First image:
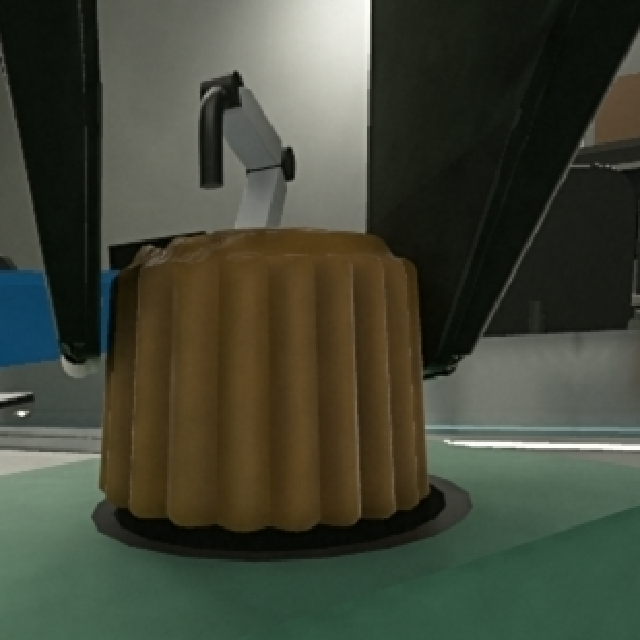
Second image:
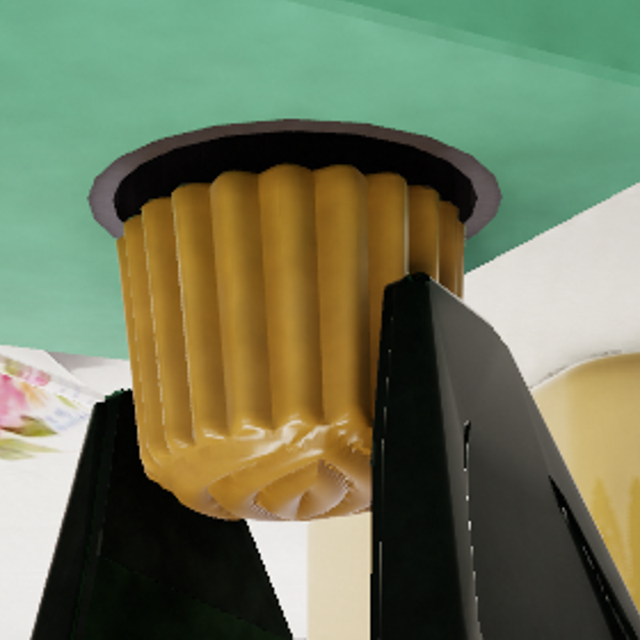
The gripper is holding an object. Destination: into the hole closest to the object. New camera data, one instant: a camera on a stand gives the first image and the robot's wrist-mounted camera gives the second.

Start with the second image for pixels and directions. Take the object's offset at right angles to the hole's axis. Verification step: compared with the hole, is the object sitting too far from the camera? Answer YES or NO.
YES
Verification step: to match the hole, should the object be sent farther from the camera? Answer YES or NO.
NO
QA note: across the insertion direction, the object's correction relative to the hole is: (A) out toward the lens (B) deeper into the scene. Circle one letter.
A
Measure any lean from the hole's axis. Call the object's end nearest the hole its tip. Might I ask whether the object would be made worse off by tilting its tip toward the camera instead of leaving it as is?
No
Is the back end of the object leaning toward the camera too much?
Yes
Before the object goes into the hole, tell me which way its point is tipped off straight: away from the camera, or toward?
Away
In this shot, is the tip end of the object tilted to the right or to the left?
It's tilted to the left.
